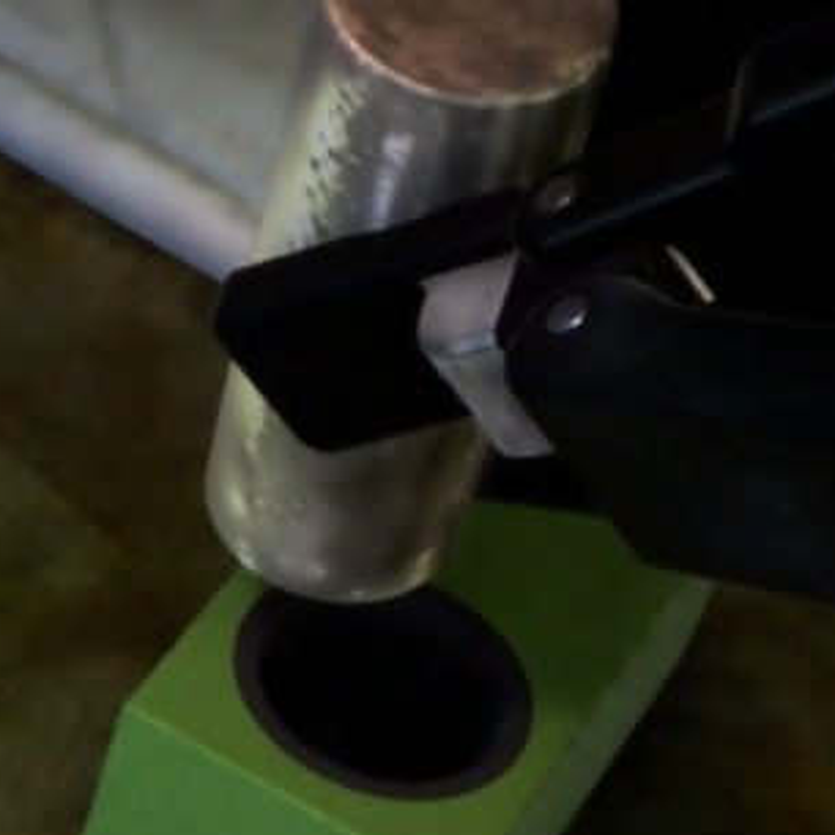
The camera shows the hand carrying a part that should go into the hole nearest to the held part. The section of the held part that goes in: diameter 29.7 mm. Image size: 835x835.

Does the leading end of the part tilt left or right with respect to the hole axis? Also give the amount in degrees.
right, 2.6°

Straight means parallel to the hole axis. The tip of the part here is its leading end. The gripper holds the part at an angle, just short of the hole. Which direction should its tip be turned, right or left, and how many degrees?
Left, 2.6 degrees

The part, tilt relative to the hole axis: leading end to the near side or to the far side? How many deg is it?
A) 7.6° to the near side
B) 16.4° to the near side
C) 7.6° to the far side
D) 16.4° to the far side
C

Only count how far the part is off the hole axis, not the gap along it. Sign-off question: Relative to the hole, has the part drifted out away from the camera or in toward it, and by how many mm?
Out away from the camera, 1 mm

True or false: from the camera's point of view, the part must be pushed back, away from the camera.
False
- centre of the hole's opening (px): (384, 681)
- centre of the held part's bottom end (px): (333, 501)
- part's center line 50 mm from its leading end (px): (414, 198)
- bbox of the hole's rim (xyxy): [257, 584, 509, 782]
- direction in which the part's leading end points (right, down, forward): [-0.15, 0.56, 0.82]
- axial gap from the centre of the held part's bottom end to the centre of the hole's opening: 23 mm
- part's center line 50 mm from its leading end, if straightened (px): (450, 165)
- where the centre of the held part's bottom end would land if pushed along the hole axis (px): (285, 637)
